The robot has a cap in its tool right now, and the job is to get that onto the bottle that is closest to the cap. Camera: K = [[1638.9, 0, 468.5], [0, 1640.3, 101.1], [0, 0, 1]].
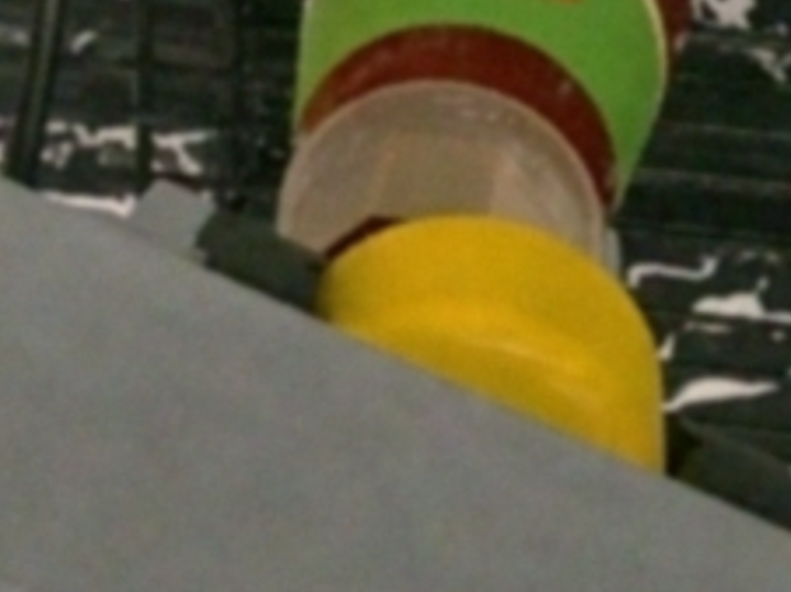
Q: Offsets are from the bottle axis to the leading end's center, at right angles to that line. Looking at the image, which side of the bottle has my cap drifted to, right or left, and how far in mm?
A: Right, 5 mm

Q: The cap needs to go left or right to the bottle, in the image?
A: Left

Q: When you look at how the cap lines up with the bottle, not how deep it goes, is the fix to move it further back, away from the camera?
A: No
